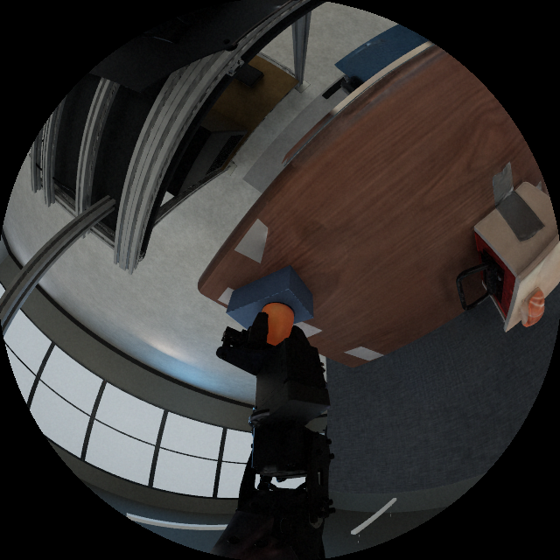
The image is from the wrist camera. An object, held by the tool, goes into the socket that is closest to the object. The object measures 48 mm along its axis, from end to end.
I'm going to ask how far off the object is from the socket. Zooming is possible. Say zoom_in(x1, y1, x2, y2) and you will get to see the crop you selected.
zoom_in(210, 270, 310, 370)
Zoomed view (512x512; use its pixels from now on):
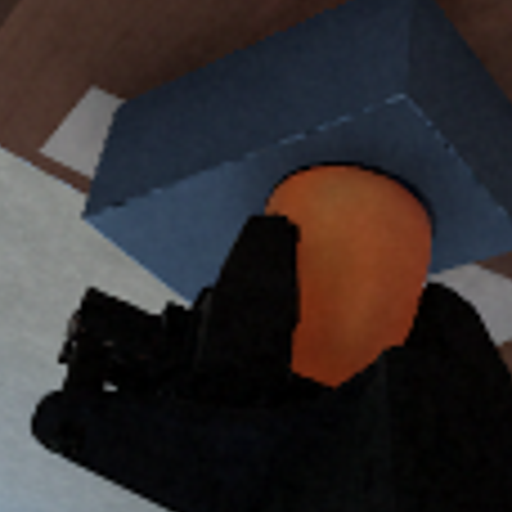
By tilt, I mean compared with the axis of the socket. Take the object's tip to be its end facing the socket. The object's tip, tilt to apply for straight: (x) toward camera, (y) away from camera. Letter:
x
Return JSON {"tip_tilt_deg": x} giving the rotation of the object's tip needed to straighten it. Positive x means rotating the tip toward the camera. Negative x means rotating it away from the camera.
{"tip_tilt_deg": 5}
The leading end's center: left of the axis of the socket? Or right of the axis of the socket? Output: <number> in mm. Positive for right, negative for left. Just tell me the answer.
-1
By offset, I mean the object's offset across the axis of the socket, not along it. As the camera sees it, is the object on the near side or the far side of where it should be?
the near side
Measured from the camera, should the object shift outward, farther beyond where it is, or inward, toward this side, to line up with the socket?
Outward
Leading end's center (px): (347, 223)
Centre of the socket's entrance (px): (350, 218)
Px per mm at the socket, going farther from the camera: 2.7
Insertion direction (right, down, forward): [0.08, -0.68, 0.73]
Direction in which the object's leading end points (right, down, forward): [0.08, -0.62, 0.78]
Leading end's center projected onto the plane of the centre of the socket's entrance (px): (349, 206)
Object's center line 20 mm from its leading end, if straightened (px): (338, 302)
